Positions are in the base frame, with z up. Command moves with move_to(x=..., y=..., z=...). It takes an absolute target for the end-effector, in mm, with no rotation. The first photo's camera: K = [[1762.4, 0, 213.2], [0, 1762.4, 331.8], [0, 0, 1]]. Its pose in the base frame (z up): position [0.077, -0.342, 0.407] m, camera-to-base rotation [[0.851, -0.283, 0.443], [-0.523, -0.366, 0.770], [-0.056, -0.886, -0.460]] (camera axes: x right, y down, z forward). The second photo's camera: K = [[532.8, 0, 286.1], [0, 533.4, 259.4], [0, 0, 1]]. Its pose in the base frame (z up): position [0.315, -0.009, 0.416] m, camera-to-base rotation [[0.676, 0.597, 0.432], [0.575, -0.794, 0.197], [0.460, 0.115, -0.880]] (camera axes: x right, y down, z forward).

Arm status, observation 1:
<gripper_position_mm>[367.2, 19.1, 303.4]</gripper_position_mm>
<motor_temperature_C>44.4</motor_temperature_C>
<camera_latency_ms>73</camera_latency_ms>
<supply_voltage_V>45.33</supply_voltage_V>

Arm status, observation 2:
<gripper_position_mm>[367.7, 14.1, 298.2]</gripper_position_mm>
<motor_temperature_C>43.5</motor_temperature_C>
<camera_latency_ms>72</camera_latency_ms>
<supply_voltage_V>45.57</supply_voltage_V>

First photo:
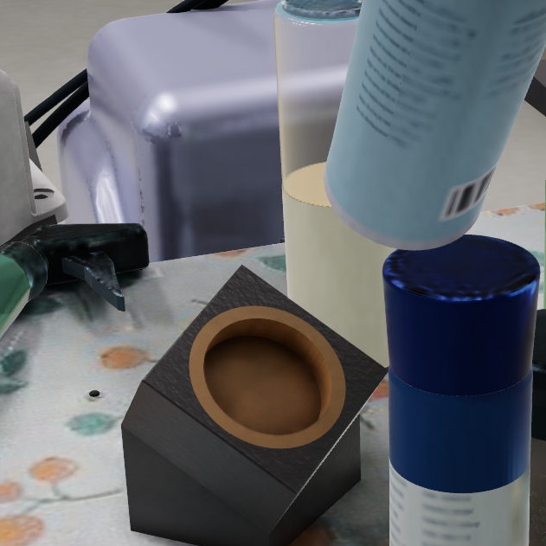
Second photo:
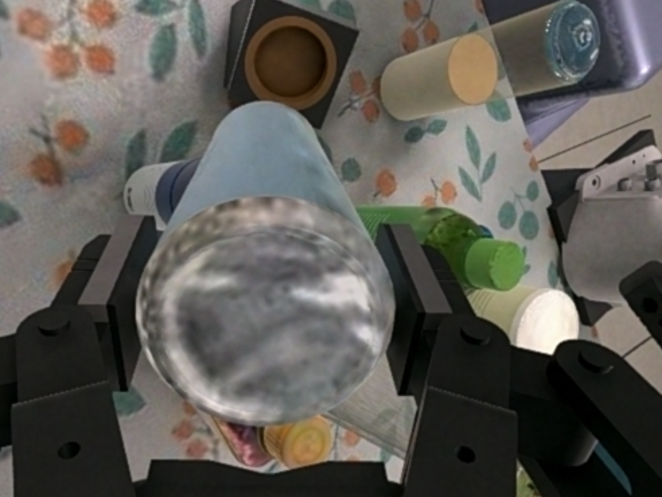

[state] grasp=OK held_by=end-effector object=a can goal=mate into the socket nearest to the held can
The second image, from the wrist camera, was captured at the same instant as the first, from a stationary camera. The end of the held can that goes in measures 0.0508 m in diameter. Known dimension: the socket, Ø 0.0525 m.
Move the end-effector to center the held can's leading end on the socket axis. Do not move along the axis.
move_to(x=378.5, y=26.8, z=307.3)
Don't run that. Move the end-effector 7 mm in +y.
move_to(x=367.7, y=21.1, z=298.2)
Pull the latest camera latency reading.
72 ms
